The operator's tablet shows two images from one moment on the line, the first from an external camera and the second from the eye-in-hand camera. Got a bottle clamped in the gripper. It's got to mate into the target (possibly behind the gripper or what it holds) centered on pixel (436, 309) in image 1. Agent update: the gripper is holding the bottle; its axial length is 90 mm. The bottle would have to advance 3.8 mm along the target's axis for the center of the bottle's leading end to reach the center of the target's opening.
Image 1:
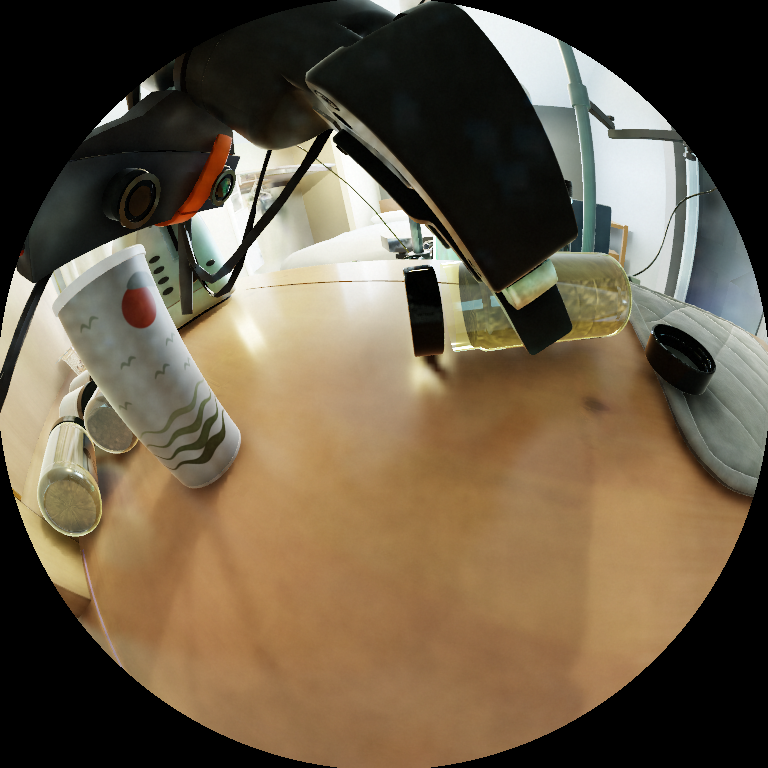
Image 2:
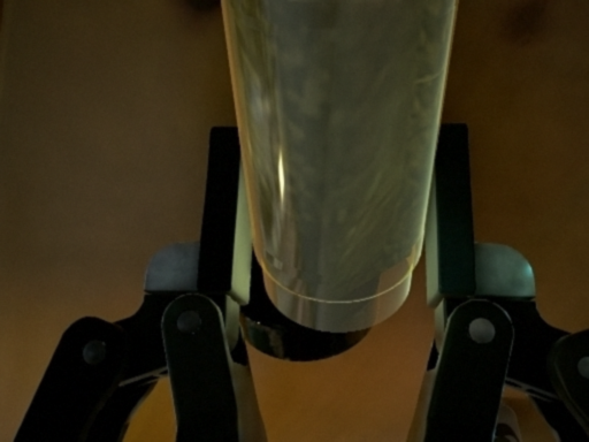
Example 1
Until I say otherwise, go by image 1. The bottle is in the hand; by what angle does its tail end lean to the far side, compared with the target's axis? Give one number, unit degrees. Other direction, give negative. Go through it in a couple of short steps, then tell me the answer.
Leading end at (447, 307)
50 mm back along its center line: (549, 297)
If it were straight, that would be at (546, 301)
The difference has a component of 2.8 px to the near side
At about 1.0 px/mm, that's 2.8 / 1.0 = 2.8 mm
Its tail end leans asin(2.8 / 50) = 3° that way, so its leading end points to the far side
Final answer: -3
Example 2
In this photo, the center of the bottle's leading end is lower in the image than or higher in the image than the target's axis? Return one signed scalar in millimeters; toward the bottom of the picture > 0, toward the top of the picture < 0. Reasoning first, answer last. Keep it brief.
Leading end at (447, 307), target at (436, 309)
Gap along the axis ≈ 3.8 mm
Pushed straight in, it lands at (439, 308)
Its miss has a component of 0.4 px toward the top of the picture
Scale that way ≈ 2.14 px/mm
Offset = 0.4 / 2.14 = 0.2 mm
Final answer: -0.2
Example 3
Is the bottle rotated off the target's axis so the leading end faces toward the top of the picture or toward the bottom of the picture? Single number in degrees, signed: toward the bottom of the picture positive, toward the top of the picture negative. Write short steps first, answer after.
Leading end at (447, 307)
50 mm back along its center line: (549, 297)
If it were straight, that would be at (546, 301)
The difference has a component of 3.7 px toward the top of the picture
At about 2.1 px/mm, that's 3.7 / 2.1 = 1.8 mm
Its tail end leans asin(1.8 / 50) = 2° that way, so its leading end points toward the bottom of the picture
Final answer: 2
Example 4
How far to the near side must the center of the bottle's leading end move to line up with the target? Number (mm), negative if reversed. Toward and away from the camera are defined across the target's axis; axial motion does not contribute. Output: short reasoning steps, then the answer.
Image 1: leading end at (447, 307), target at (436, 309)
Image 2: leading end at (336, 272), target at (302, 270)
Let g be the gap along the axis, d the offset away from image 1's camera, and s the offset downward in image 1
s ≈ -0.2 mm
In image 1 it looks 5.0 mm out along the axis: 0.99 g - 0.11 d = 5.0
In image 2 it looks 9.3 mm across the axis (right is positive): -0.85 d + 0.53 s = 9.3
Solving: g = 3.8 mm, d = -11.1 mm
Final answer: -11.1
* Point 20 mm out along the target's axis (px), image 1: (476, 305)
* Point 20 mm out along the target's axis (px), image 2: (297, 215)
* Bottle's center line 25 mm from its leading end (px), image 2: (337, 202)
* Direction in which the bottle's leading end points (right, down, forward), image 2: [0.05, 0.73, 0.68]
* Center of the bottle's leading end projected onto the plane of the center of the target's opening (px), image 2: (337, 282)
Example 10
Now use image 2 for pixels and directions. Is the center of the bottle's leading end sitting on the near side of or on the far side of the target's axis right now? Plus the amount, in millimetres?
Near side, 5.7 mm
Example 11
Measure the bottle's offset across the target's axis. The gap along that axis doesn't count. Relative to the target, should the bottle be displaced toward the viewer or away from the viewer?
Away from the viewer
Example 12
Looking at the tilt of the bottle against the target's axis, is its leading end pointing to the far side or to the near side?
Far side
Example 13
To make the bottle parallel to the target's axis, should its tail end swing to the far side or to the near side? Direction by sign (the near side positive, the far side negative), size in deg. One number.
-3
